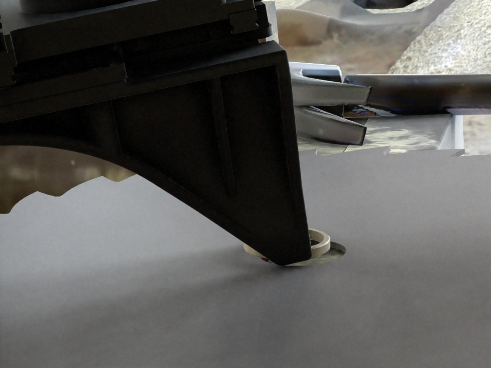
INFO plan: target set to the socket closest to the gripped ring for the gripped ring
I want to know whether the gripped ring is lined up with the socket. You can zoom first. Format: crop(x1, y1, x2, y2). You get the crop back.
crop(190, 140, 410, 360)
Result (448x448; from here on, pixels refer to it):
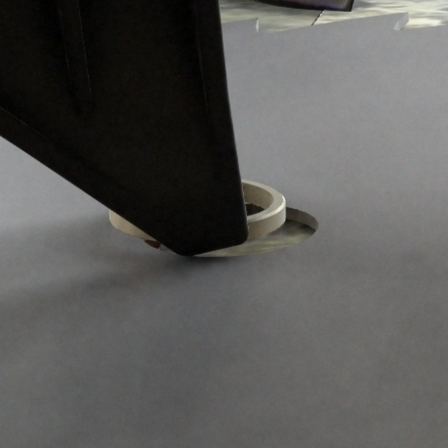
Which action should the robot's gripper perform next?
Tilt the gripped ring's rear end 3° to the left, pivoting on its leading end. Shift the gripped ring 5.5 mm to the right and 2.4 mm nearer to the camera. Then push it straight in.
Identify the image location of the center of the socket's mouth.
[230, 229]
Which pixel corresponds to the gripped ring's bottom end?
[197, 218]
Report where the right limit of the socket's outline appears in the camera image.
[319, 223]
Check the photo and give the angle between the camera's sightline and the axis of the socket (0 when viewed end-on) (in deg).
73
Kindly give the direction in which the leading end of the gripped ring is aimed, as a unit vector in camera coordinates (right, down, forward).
[0.01, 0.97, 0.25]
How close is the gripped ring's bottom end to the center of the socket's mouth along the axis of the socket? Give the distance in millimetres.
1.6 mm
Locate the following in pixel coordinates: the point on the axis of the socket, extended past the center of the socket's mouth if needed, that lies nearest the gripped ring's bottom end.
[229, 220]
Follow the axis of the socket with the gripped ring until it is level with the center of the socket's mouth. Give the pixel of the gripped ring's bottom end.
[198, 227]
